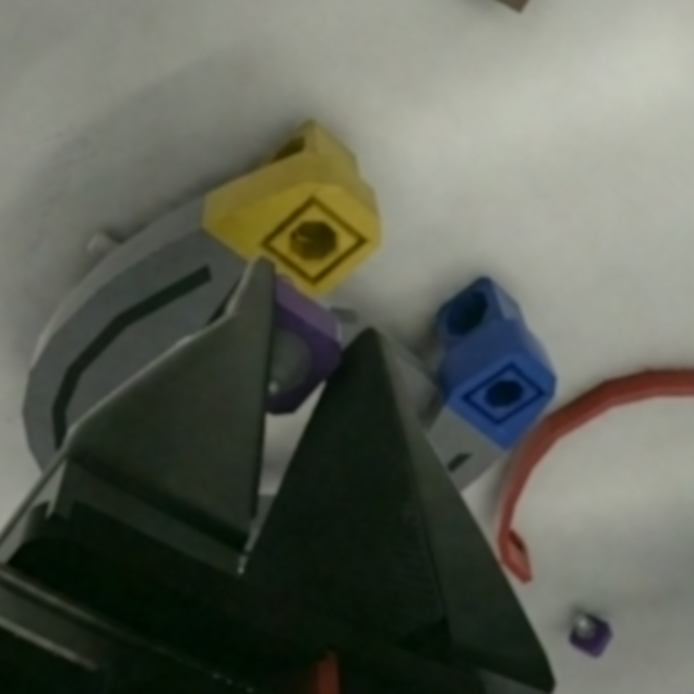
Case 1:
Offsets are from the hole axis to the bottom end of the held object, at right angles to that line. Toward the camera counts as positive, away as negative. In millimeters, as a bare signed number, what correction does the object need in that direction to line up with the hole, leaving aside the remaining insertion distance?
-4.2
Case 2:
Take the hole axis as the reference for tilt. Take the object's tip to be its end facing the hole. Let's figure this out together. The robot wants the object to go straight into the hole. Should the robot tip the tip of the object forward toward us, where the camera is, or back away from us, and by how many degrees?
Forward toward us, 12 degrees.
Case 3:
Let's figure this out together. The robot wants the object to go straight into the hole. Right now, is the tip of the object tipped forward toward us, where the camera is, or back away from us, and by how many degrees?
Back away from us, 12 degrees.
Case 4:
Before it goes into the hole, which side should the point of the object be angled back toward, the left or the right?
It should be angled back toward the left.
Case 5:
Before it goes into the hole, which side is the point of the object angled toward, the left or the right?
It's angled toward the right.
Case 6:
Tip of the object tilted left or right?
Right
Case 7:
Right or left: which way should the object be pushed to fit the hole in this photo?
It should be pushed to the right.
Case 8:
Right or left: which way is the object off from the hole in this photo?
It's off to the left.
